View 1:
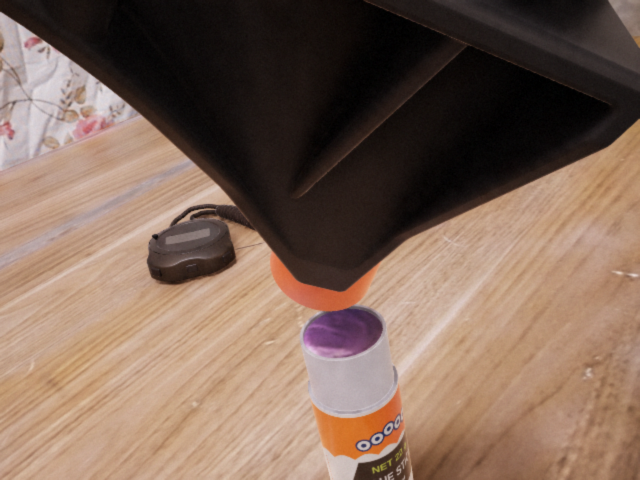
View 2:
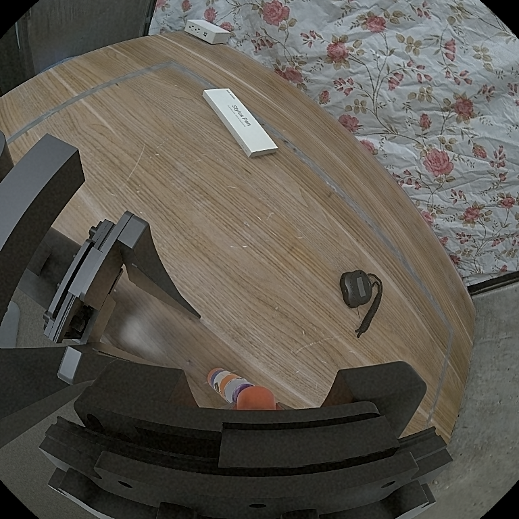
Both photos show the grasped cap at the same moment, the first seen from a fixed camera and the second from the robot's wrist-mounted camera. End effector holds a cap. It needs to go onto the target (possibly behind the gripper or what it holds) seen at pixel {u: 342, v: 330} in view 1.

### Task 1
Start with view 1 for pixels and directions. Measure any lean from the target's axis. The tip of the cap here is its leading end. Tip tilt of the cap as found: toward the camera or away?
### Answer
As found, the tip is tilted 25° away from the camera.
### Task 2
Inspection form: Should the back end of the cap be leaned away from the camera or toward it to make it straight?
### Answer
The back end should be leaned 25° away from the camera.
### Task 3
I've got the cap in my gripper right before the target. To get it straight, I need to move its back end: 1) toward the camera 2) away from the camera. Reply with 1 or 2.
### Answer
2
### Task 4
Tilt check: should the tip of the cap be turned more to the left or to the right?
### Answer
right
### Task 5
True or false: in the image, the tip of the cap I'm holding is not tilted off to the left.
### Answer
False
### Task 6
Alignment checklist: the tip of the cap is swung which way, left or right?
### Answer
left
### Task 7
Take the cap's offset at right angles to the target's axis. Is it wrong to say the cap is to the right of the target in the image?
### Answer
Yes
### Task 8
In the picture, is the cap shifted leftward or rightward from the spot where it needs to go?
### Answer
It's shifted leftward.
